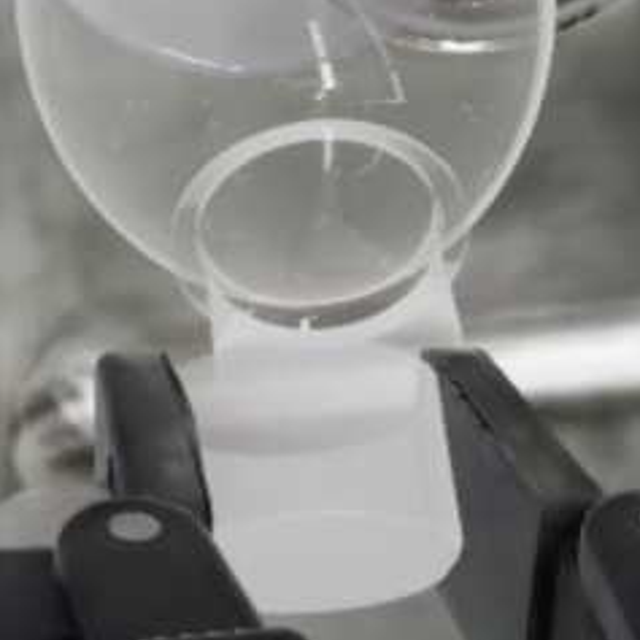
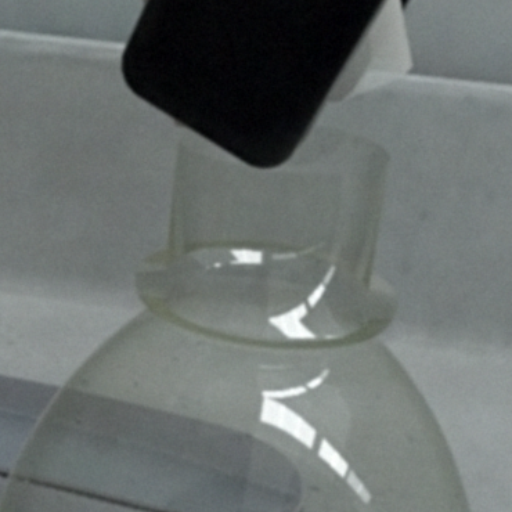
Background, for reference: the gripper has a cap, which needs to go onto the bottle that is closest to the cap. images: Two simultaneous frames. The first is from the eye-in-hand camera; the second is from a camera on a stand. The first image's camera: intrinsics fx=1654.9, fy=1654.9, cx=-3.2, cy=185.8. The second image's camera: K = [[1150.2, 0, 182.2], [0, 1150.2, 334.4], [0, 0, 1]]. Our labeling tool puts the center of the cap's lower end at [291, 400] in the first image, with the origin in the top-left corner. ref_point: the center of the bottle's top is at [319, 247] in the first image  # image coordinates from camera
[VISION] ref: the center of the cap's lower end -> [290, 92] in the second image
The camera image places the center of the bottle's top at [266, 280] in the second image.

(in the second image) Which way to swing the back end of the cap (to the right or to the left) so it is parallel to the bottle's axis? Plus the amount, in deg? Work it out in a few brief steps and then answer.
Leading end at [290, 92]
10 mm back along its center line: [272, 10]
If it were straight, that would be at [300, 8]
The difference has a component of 27.6 px to the left
At about 8.39 px/mm, that's 27.6 / 8.39 = 3.3 mm
Its back end leans asin(3.3 / 10) = 19° that way, so its leading end points to the right
Answer: Right, 19°
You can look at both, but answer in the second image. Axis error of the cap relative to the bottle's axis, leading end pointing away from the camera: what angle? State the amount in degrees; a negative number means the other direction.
-2
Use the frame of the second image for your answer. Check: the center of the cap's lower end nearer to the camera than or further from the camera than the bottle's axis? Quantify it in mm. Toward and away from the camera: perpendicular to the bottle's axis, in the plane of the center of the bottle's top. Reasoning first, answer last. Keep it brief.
The second image: leading end at [290, 92], bottle at [266, 280]
The first image: leading end at [291, 400], bottle at [319, 247]
Let g be the gap along the axis, d the offset away from the second image's camera, and s the offset to the right in the second image
s ≈ 0.2 mm
In the second image it looks 23.1 mm out along the axis: 0.94 g + 0.35 d = 23.1
In the first image it looks -5.3 mm across the axis (right is positive): -1.0 d + 0.02 s = -5.3
Solving: g = 22.6 mm, d = 5.3 mm
Answer: Further, 5.3 mm
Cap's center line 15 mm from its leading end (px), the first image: [306, 541]
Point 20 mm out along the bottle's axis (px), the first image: [341, 376]
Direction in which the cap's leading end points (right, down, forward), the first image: [-0.01, -0.85, 0.52]
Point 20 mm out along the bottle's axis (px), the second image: [285, 123]
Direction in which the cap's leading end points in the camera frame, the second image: [0.25, 0.91, 0.32]
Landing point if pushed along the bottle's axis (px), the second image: [270, 266]
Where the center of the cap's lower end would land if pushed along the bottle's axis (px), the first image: [271, 253]
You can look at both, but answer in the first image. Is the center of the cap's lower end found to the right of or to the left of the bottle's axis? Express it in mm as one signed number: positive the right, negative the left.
-5.3
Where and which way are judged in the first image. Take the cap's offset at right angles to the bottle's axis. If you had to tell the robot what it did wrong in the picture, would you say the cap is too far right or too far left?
I'd say it's too far left.
